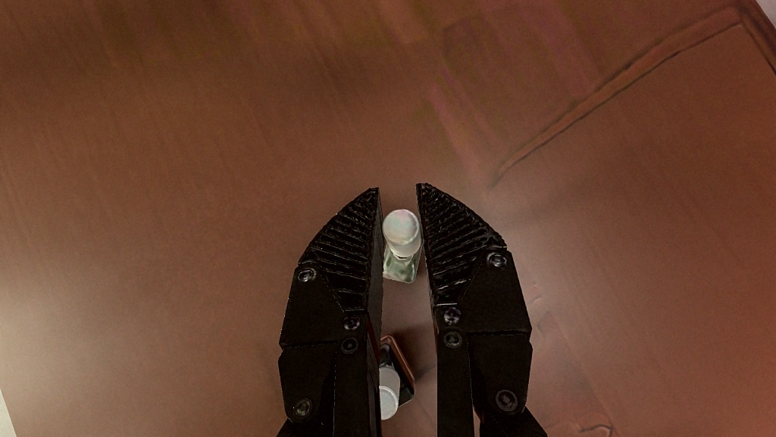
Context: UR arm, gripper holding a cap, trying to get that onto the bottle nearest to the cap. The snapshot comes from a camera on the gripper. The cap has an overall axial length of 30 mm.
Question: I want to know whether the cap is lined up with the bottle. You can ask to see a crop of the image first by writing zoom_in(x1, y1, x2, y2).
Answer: zoom_in(360, 200, 460, 300)
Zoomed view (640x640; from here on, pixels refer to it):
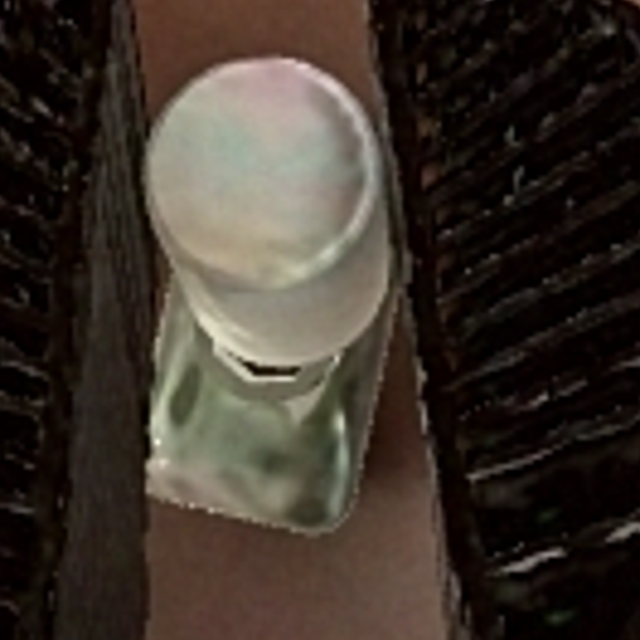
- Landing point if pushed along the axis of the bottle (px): [285, 265]
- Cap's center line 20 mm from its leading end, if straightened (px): [280, 252]
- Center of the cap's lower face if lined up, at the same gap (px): [265, 326]
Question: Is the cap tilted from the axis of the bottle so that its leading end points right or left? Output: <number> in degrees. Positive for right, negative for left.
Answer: 2
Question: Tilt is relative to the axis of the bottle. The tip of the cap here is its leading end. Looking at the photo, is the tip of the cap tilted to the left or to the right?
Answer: To the right.
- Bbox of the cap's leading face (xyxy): [181, 162, 388, 366]
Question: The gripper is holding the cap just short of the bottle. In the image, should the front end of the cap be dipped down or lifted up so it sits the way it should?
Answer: up
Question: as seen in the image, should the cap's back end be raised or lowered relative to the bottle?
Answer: it should be lowered.
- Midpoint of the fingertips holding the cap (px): [256, 51]
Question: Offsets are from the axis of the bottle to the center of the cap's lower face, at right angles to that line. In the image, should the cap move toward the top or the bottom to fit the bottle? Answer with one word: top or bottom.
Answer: bottom
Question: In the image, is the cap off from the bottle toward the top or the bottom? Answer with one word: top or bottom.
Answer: top
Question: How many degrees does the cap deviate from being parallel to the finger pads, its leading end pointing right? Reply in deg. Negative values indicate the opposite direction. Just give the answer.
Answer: -1
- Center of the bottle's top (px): [266, 327]
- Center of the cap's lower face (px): [285, 263]
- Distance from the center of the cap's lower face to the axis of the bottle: 5.1 mm
